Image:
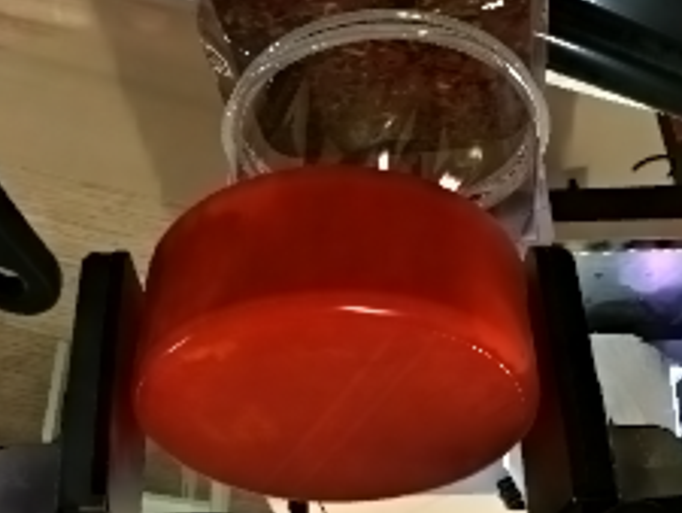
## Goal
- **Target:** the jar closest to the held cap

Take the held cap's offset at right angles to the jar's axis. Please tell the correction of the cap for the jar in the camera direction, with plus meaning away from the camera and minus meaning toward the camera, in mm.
-1.8 mm
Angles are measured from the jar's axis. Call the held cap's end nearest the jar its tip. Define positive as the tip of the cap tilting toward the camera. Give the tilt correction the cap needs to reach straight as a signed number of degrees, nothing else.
9
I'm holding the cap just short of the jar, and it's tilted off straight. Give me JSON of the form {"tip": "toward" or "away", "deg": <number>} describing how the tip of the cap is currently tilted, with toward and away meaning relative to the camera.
{"tip": "away", "deg": 9}
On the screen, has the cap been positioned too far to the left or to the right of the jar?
It has been positioned too far to the left.
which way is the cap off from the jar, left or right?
left
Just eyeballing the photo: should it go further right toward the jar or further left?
It should go further right.
